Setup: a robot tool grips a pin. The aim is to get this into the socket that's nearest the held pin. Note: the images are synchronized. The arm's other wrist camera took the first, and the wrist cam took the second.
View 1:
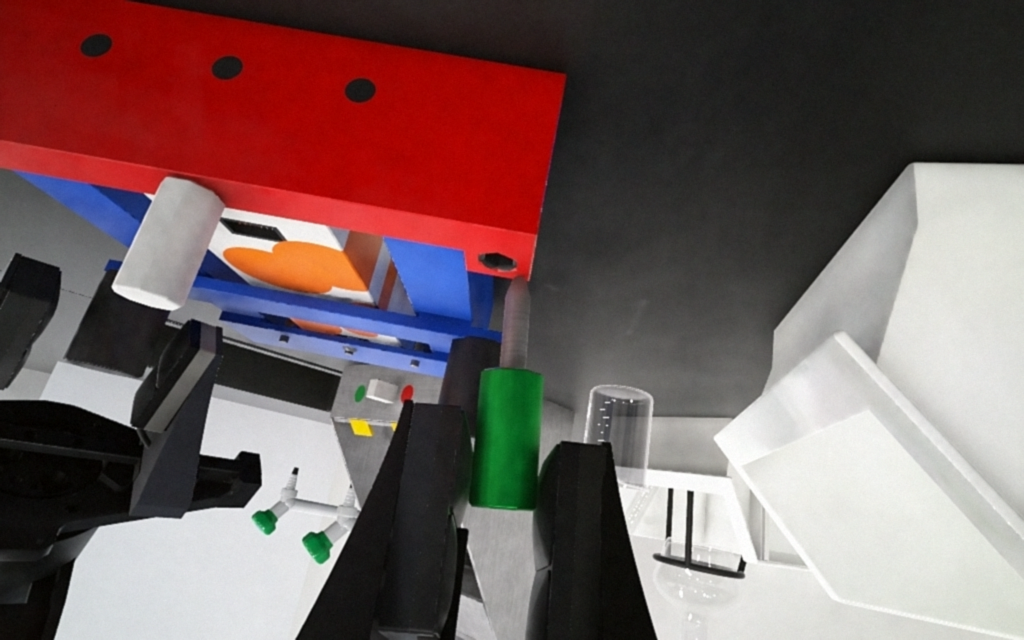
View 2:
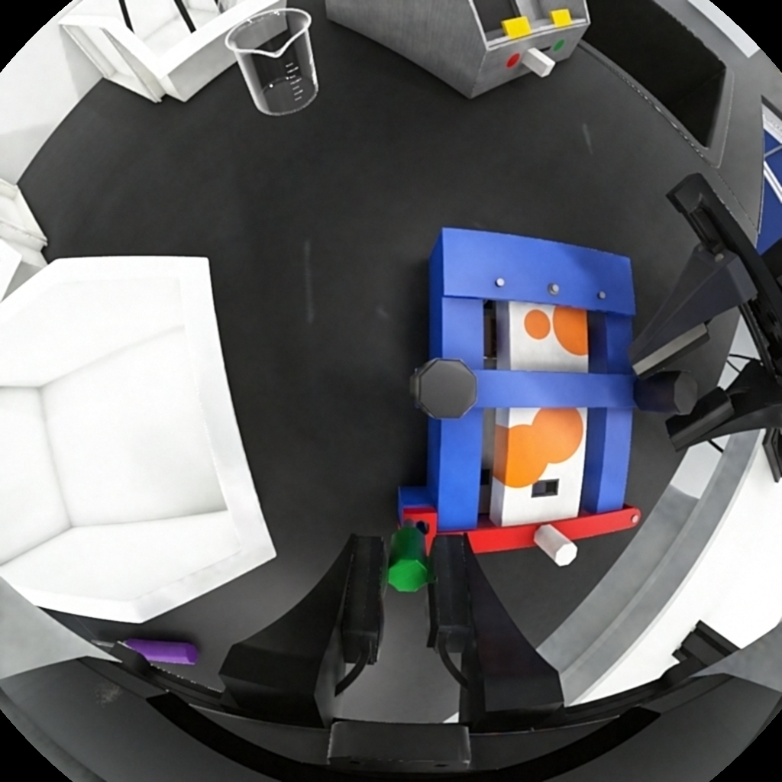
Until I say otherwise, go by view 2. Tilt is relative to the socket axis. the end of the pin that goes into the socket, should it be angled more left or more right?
left
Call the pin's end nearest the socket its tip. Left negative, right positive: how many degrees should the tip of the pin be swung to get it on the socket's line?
-6°
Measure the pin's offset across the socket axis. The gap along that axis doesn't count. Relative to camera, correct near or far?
Far
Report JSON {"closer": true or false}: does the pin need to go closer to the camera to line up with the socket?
{"closer": false}
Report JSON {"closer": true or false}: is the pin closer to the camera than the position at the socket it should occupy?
{"closer": true}
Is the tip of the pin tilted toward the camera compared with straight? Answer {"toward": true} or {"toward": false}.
{"toward": false}
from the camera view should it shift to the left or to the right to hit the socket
to the right
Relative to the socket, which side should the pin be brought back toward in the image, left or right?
Right
